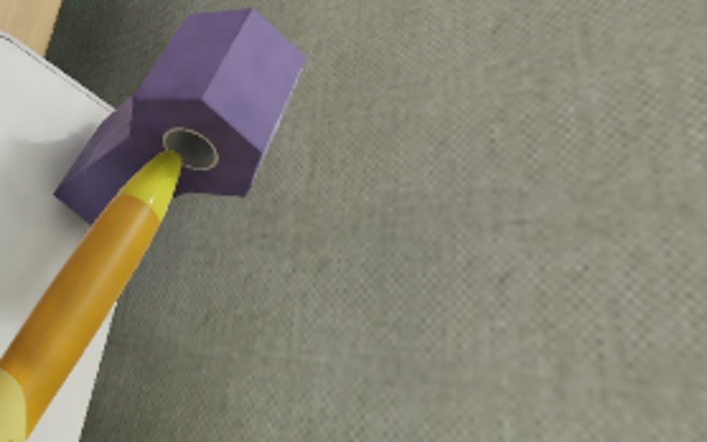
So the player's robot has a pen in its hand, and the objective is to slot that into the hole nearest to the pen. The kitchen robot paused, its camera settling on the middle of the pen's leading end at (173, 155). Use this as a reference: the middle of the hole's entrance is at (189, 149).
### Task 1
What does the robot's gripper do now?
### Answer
Tilt the pen's tail end 3° right and 4° toward the camera, pivoting on its leading end. Move the pen 2 mm right and 4 mm toward the camera. Then guide it straight in.
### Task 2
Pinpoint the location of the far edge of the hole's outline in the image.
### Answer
(182, 163)
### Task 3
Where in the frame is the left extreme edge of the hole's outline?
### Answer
(166, 136)
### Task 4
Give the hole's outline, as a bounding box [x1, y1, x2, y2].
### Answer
[165, 130, 215, 168]
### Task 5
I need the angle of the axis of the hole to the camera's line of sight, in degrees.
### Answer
53
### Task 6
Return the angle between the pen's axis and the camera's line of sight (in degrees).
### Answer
59
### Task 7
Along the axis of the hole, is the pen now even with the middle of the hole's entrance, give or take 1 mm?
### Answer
yes
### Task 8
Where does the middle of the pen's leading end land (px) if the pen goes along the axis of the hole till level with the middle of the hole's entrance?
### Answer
(175, 152)
